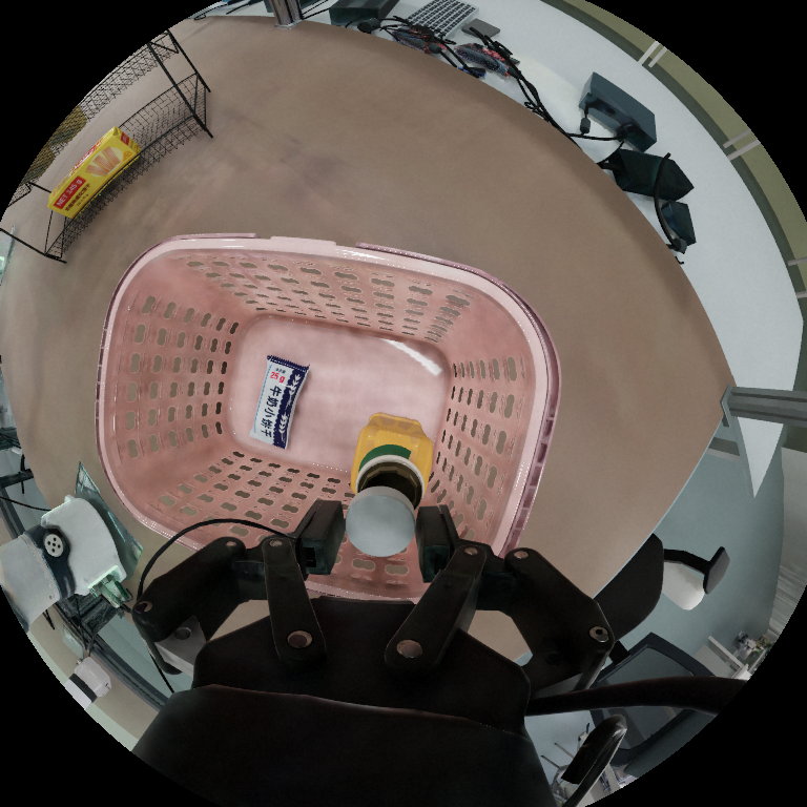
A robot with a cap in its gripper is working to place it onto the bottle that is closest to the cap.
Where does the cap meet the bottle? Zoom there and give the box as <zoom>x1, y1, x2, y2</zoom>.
<zoom>310, 440, 470, 600</zoom>
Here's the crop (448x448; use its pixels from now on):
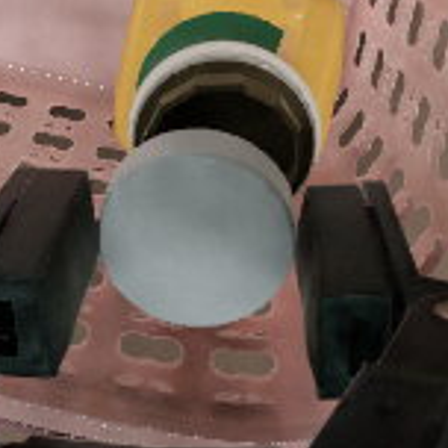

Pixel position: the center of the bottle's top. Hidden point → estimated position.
(223, 160)

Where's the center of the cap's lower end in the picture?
(198, 218)

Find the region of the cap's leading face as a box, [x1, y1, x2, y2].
[103, 128, 295, 300]

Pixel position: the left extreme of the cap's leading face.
(103, 208)

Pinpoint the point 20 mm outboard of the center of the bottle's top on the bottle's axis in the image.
(221, 202)

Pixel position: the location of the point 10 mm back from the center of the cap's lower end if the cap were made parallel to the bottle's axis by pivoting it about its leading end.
(196, 240)

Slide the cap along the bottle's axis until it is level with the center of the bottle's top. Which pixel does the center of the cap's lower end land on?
(199, 211)

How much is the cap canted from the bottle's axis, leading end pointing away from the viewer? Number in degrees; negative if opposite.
2

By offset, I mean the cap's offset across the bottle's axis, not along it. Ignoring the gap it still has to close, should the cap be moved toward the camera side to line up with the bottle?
Yes

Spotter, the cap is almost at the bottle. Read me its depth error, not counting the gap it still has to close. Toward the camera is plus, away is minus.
-11.9 mm
